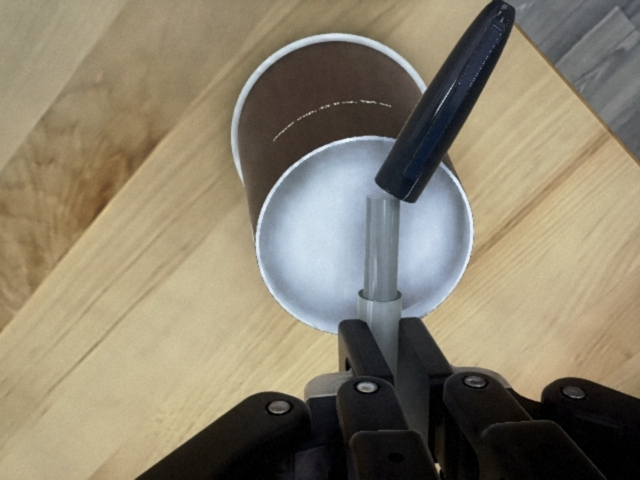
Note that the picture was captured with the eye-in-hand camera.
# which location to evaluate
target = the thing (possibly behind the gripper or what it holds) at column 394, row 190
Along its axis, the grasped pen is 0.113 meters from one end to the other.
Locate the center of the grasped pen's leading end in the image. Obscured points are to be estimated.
(383, 196)
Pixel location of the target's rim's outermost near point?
(392, 194)
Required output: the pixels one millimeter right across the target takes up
3.9
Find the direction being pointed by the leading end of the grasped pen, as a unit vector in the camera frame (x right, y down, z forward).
[0.01, -0.97, -0.25]
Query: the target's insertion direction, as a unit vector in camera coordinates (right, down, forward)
[0.46, -0.82, -0.34]
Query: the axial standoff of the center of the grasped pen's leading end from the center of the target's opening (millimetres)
3
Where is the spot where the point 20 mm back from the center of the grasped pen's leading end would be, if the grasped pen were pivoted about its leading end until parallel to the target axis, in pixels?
(346, 259)
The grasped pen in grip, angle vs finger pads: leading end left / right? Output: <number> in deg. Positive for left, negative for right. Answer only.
0
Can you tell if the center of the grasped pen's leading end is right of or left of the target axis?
Left
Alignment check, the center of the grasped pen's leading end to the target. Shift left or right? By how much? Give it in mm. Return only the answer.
2 mm right
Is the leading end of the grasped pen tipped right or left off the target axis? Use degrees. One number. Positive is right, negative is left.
-28
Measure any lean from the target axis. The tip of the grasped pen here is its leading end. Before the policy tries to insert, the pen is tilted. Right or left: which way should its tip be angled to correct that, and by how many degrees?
Right, 28 degrees
